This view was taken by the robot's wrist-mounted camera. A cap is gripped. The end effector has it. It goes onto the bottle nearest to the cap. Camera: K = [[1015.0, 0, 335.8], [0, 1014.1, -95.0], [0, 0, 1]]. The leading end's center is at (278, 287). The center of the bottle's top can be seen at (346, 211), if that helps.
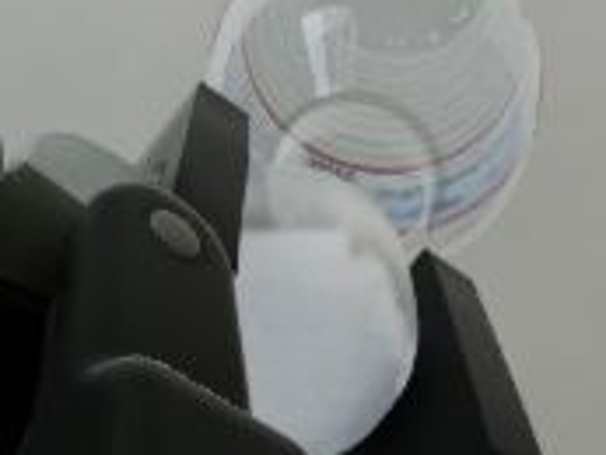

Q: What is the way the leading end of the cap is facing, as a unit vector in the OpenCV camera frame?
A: [-0.06, -0.14, 0.99]
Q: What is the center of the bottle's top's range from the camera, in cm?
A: 14.5 cm
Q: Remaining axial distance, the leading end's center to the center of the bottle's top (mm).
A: 29.5 mm
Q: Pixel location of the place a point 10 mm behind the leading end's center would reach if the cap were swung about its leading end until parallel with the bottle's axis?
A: (262, 339)
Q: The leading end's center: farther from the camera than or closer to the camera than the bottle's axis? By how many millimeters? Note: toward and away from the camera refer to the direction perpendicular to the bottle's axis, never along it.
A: closer, 3.4 mm
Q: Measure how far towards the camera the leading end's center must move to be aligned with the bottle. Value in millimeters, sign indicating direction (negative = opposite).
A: -3.4
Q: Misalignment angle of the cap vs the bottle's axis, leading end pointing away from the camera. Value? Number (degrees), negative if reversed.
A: 2.3
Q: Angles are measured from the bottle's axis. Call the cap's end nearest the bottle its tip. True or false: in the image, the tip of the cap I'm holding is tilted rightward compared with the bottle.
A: False
